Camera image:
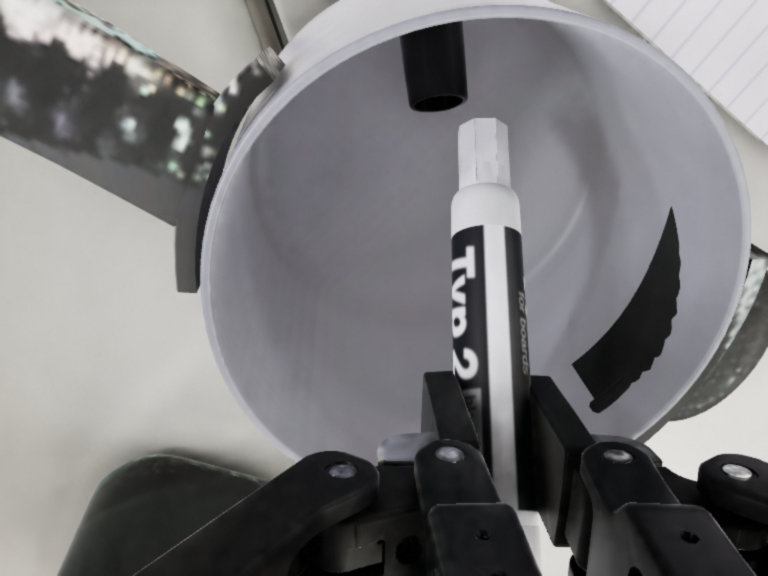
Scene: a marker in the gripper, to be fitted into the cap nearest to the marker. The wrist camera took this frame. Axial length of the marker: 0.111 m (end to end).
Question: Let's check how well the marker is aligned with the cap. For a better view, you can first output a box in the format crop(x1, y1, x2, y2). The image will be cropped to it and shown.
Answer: crop(360, 0, 670, 310)
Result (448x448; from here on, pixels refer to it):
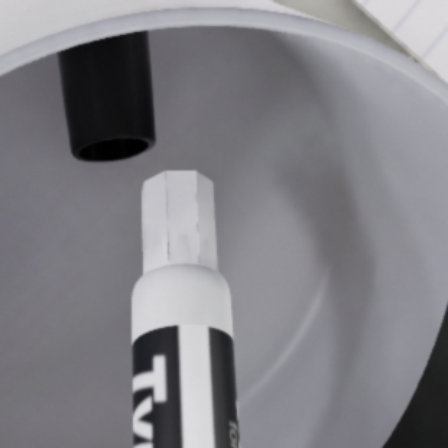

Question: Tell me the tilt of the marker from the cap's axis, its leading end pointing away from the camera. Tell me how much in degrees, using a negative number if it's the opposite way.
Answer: 17

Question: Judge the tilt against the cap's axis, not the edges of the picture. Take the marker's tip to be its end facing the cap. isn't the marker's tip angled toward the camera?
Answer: no

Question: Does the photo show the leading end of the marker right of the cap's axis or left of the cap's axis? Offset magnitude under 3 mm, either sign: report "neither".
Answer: right

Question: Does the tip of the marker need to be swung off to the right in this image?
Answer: No.

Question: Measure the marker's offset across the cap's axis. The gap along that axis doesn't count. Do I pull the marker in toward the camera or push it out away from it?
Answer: Push it out away from the camera, 8 mm.
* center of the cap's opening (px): (113, 149)
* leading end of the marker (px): (176, 189)
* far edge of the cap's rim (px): (115, 159)
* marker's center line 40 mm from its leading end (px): (184, 399)
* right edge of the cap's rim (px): (148, 144)
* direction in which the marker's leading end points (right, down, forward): [0.01, -0.94, 0.34]

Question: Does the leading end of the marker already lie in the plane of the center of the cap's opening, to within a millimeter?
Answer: no
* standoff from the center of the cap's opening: 11 mm
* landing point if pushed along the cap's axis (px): (169, 127)
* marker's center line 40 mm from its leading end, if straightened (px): (201, 411)
